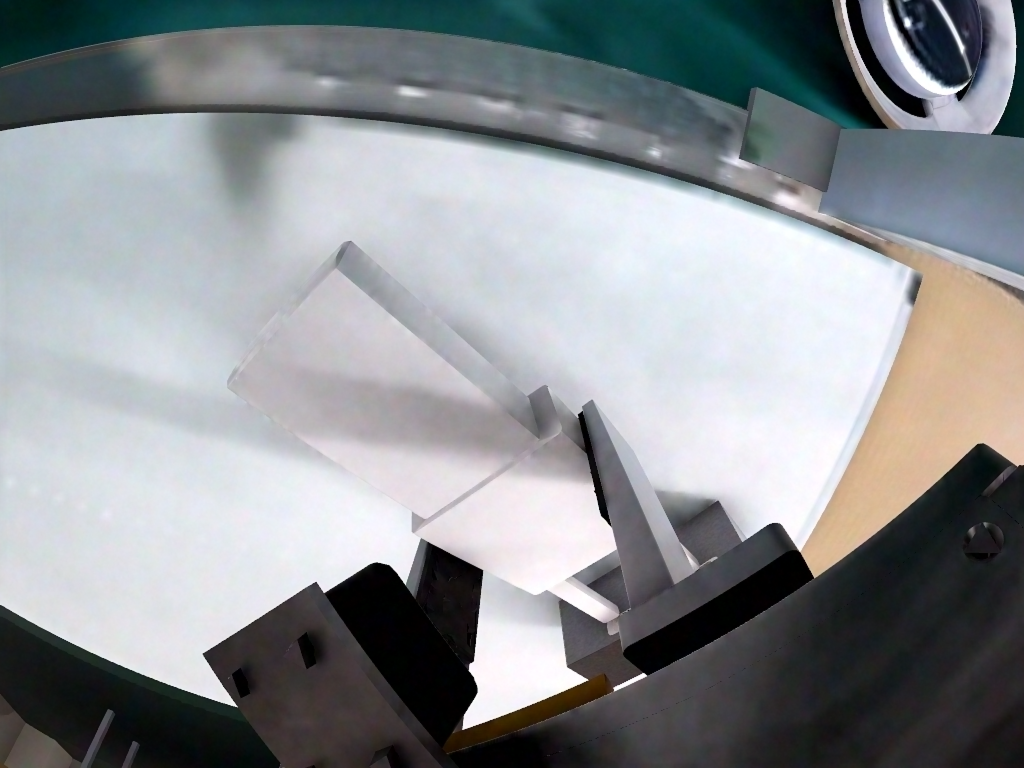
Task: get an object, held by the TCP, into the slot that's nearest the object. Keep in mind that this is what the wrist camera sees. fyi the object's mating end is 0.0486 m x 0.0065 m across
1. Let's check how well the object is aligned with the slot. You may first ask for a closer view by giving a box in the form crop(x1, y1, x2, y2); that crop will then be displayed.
crop(170, 140, 730, 700)
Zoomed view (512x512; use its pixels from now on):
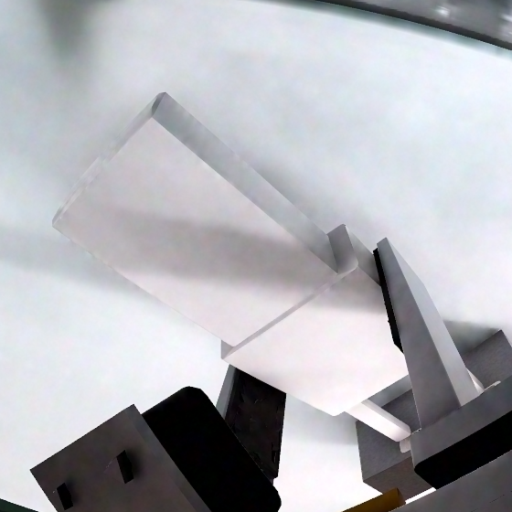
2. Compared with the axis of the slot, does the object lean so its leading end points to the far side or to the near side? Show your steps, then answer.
If it were straight, the object would be seen about 43° from end-on
It's seen about 33° from end-on
Its rear end leans 43 - 33 = 10° to the near side, so its leading end points to the far side
Final answer: Far side
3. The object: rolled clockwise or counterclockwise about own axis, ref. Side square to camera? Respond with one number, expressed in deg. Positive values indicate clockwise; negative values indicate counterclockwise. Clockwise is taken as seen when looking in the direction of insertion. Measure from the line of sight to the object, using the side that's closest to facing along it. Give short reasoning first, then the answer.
Across its leading end, its midline runs from (395, 438) to (483, 385)
Square to the camera, that would run from (406, 455) to (468, 370)
So it's rolled about 28° clockwise
Final answer: 28
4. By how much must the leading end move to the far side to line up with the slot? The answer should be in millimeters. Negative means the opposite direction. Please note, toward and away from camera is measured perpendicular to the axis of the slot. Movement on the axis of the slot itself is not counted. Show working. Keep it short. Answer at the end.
Leading end at (438, 413), slot at (450, 418)
Gap along the axis ≈ 1.4 mm
Pushed straight in, it lands at (439, 414)
Its miss has a component of 10.3 px to the far side
Scale that way ≈ 1.58 px/mm
Offset = 10.3 / 1.58 = 6.5 mm
Final answer: -6.5
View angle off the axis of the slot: 41°
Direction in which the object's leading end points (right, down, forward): [0.63, 0.59, 0.50]
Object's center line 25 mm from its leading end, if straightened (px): (409, 387)
